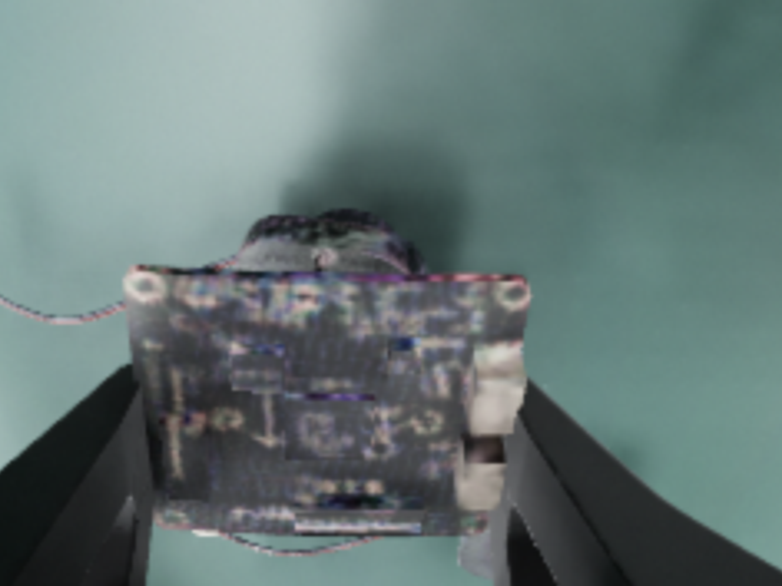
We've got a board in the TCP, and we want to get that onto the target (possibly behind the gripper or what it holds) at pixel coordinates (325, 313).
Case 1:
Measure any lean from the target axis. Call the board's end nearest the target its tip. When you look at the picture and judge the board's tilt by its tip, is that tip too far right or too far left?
The tip is too far left.

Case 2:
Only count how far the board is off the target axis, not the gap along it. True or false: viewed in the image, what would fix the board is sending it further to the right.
False

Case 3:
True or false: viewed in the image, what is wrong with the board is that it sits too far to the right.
True

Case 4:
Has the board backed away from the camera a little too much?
No

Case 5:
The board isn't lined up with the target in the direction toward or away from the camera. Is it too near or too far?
Too near

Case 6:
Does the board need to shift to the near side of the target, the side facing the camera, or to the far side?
far

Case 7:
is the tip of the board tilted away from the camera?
yes

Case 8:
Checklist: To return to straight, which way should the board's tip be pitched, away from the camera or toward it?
The tip should be pitched 8° toward the camera.

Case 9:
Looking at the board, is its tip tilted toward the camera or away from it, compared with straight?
away
